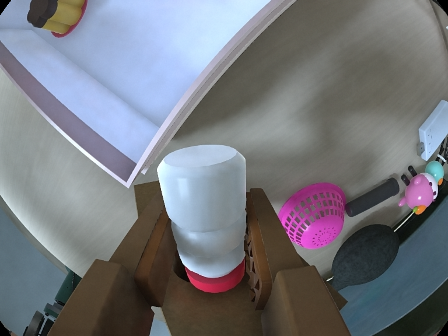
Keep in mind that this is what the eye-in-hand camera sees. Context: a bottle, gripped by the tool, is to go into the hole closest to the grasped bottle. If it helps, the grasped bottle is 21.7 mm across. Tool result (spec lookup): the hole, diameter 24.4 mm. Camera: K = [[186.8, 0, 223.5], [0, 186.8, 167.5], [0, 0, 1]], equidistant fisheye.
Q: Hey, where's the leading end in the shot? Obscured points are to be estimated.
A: (216, 270)

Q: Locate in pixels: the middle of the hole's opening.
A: (199, 258)

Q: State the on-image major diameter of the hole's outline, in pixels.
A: 59 px

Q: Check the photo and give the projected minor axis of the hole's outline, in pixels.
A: 46 px

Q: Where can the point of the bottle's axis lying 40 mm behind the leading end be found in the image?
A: (201, 169)

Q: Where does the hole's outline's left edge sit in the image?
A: (170, 257)

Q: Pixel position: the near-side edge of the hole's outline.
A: (199, 283)

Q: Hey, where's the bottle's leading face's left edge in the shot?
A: (187, 272)

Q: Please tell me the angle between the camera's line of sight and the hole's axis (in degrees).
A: 36°

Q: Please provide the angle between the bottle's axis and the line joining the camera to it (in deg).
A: 38°

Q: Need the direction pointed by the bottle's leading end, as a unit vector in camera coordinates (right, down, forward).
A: [0.07, 0.93, 0.36]

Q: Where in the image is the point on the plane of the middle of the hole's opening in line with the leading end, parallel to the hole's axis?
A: (215, 276)

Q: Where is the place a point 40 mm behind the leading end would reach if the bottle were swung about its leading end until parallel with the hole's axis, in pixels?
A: (218, 175)

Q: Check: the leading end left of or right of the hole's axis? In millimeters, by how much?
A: right, 6.2 mm

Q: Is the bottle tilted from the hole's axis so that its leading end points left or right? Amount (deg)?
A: right, 6°

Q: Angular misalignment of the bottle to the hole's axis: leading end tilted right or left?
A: right

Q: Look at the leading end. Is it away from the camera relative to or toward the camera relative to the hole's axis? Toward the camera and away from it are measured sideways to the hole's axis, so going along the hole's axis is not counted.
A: toward

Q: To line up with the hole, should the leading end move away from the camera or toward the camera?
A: away

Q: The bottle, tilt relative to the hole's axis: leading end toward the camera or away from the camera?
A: toward
